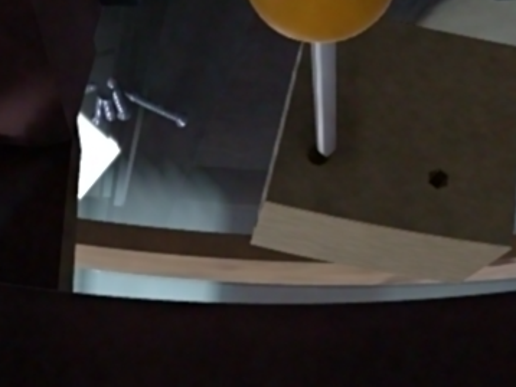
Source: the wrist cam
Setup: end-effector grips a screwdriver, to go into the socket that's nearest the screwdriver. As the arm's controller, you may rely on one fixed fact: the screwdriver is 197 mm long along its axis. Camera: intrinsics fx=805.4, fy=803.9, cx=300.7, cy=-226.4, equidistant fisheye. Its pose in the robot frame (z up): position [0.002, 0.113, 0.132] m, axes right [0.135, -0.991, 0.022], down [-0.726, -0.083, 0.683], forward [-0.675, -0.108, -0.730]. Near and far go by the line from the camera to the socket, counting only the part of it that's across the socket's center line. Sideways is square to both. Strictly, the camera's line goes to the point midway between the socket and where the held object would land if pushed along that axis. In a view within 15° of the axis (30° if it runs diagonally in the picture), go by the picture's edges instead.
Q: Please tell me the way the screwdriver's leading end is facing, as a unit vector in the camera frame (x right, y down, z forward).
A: [0.03, 0.75, 0.66]
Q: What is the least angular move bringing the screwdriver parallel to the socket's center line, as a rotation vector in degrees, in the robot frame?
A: [0, -2, -9]
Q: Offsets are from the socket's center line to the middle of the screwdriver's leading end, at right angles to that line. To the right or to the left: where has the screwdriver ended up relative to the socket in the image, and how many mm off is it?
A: To the right, 2 mm
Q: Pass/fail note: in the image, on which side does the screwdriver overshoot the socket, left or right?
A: Right
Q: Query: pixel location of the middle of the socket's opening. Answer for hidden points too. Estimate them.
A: (318, 154)
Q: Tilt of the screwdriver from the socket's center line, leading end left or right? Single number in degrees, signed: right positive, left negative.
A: +9
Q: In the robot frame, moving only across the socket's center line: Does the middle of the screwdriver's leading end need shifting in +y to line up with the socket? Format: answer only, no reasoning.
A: yes
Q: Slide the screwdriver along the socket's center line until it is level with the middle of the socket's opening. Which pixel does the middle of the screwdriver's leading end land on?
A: (325, 155)
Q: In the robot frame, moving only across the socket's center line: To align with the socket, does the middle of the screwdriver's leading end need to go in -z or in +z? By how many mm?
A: 0 mm
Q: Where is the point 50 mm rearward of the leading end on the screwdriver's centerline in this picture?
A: (324, 75)
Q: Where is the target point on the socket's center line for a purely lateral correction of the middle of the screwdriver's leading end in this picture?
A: (319, 152)
